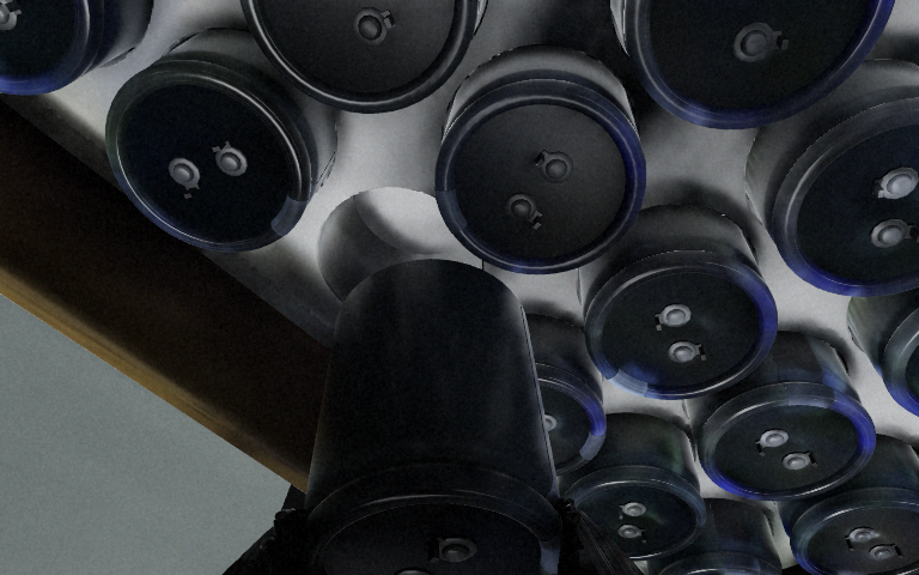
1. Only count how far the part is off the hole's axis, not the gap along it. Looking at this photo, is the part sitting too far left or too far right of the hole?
It's sitting too far right.
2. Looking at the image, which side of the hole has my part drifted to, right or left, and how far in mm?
Right, 10.8 mm
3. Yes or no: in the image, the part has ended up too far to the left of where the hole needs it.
No
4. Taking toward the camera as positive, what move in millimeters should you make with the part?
-4.2 mm
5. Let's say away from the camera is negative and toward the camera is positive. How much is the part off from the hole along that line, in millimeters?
+4.2 mm
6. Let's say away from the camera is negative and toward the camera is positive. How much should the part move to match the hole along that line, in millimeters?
-4.2 mm
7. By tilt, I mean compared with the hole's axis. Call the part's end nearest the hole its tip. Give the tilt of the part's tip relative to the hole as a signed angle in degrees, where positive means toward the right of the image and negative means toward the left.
-8°
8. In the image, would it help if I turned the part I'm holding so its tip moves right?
Yes
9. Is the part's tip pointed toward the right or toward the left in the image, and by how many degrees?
Toward the left, 8°
